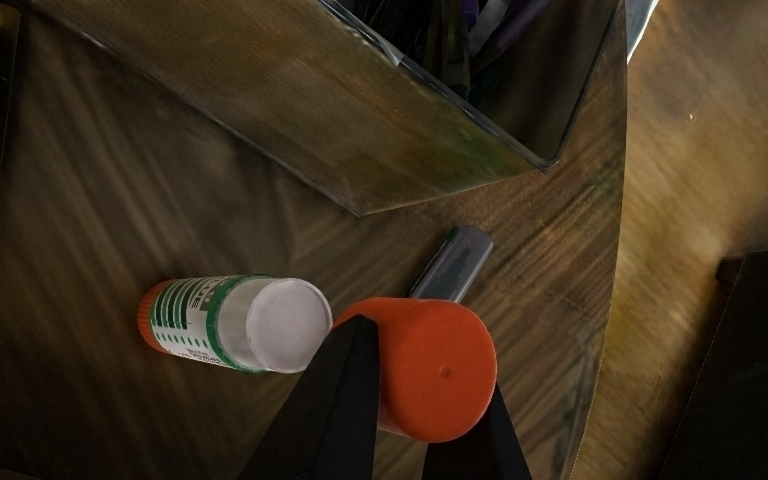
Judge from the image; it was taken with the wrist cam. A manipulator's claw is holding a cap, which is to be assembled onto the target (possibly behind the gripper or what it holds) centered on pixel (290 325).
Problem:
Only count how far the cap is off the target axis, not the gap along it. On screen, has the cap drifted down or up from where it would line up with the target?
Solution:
Down
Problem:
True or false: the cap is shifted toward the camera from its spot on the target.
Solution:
False
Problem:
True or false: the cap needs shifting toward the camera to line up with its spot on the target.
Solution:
True
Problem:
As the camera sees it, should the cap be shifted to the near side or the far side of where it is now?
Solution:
the near side
